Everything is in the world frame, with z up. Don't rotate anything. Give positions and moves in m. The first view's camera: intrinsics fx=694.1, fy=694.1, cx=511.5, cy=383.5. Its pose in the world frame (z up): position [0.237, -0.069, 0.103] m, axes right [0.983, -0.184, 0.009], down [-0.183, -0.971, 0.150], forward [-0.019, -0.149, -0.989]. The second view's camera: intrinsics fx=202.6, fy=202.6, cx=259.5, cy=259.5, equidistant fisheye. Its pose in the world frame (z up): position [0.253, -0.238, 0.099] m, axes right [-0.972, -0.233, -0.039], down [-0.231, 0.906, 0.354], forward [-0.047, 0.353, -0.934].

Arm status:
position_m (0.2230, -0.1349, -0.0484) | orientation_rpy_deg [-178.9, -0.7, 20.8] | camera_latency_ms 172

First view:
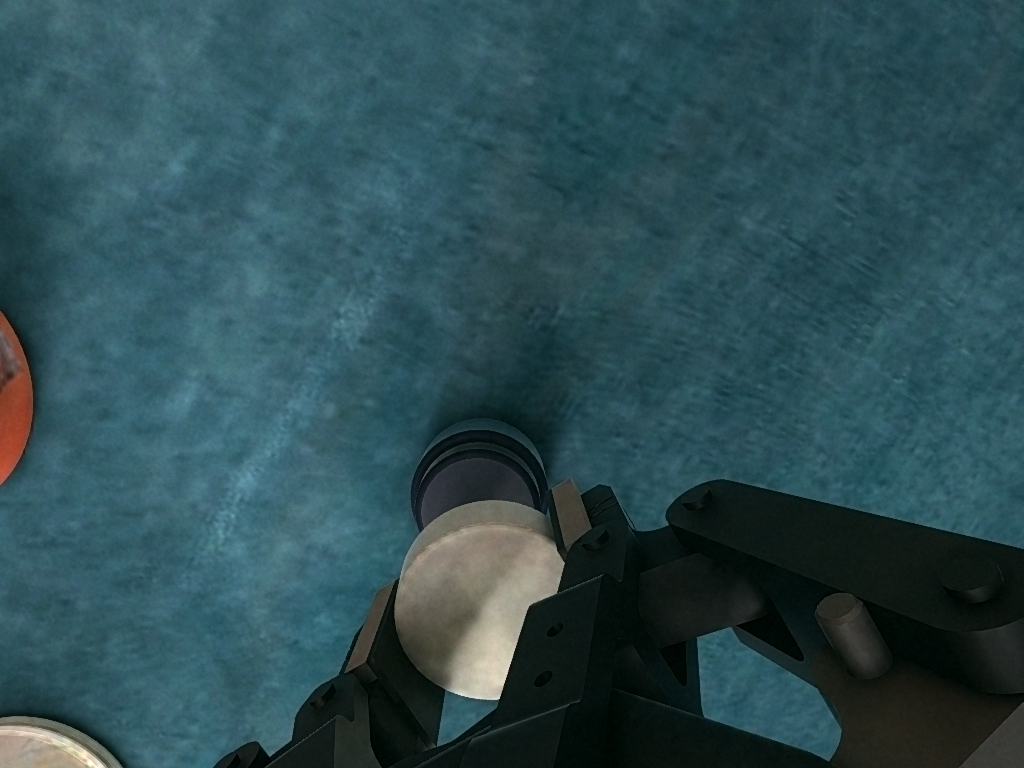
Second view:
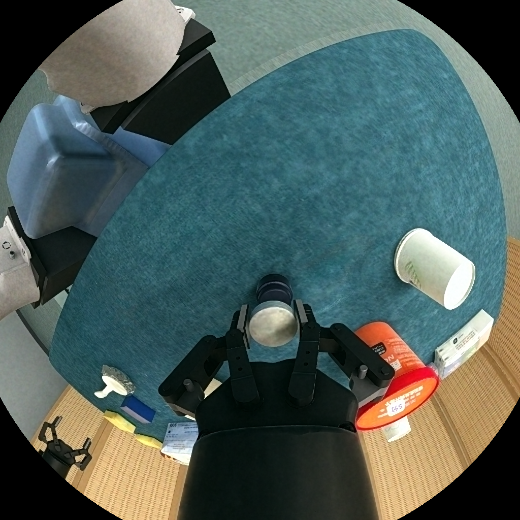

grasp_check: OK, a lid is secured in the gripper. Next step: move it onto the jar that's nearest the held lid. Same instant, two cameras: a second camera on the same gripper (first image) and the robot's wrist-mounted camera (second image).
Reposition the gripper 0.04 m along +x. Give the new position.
(0.2630, -0.1349, -0.0484)
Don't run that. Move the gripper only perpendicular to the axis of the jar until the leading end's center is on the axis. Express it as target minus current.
(-0.0038, 0.0046, 0.0000)
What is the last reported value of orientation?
[-178.9, -0.7, 20.8]
